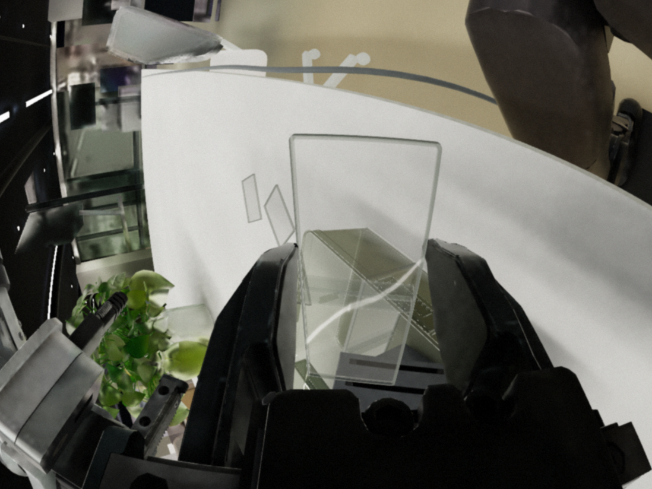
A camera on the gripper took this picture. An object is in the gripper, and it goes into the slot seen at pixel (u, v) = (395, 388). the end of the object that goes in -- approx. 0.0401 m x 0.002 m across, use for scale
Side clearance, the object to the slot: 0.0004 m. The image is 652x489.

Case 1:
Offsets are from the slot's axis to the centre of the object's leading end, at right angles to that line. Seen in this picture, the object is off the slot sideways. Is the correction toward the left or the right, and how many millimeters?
Toward the right, 21.2 mm

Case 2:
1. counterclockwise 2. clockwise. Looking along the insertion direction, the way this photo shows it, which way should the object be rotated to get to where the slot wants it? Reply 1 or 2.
2

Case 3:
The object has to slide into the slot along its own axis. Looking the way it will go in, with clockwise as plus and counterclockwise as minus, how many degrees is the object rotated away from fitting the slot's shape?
-2°

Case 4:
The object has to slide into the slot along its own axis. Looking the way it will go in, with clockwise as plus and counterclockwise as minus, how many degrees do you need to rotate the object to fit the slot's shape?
+2°

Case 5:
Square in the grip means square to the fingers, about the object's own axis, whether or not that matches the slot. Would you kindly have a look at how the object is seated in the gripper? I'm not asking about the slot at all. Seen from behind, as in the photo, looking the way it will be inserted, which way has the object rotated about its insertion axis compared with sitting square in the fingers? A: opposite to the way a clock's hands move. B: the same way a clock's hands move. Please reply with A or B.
B

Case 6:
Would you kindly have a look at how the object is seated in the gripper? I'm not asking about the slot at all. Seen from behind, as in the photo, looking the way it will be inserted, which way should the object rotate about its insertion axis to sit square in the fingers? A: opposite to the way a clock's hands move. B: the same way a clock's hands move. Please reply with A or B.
A

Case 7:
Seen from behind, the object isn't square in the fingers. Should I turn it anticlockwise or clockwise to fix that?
anticlockwise
